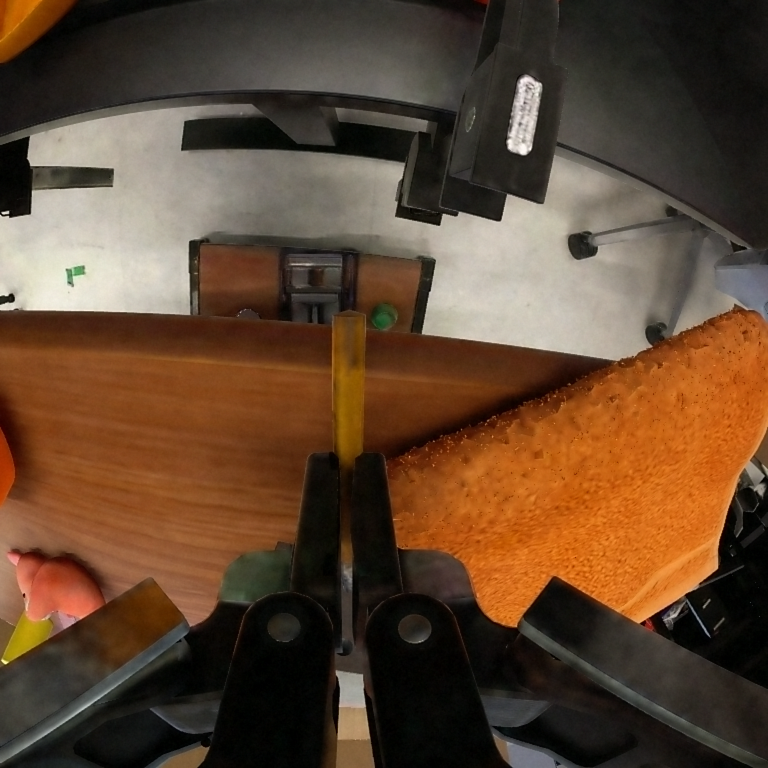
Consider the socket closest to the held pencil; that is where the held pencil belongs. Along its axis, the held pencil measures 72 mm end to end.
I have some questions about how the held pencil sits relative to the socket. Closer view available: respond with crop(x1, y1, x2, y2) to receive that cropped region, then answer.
crop(230, 480, 450, 700)
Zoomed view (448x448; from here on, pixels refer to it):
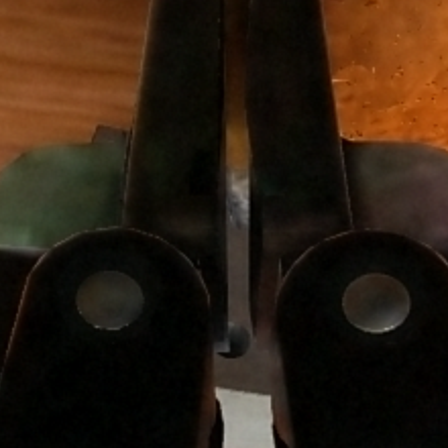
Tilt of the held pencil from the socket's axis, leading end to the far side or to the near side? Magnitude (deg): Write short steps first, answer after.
If it were straight, the held pencil would be seen about 32° from end-on
It's seen about 42° from end-on
Its tail end leans 42 - 32 = 10° to the far side, so its leading end points to the near side
Final answer: near side, 10°
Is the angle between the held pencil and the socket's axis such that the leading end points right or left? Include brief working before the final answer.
Leading end at [243, 221]
30 mm back along its center line: [240, 42]
If it were straight, that would be at [262, 72]
The difference has a component of 26.4 px left
At about 9.2 px/mm, that's 26.4 / 9.2 = 2.9 mm
Its tail end leans asin(2.9 / 30) = 6° that way, so its leading end points right
Final answer: right
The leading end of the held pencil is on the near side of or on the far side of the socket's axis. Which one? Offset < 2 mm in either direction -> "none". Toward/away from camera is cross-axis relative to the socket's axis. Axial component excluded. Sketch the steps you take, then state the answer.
Leading end at [243, 221], socket at [230, 340]
Gap along the axis ≈ 33.2 mm
Pushed straight in, it lands at [231, 322]
Its miss has a component of 18.1 px to the far side
Scale that way ≈ 5.2 px/mm
Offset = 18.1 / 5.2 = 3.5 mm
Final answer: far side
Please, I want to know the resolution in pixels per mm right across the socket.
6.2
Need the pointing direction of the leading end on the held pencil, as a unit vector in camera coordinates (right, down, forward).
[-0.04, 0.95, 0.30]
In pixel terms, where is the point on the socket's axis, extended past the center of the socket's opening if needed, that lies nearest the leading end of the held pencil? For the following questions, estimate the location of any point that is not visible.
[242, 242]
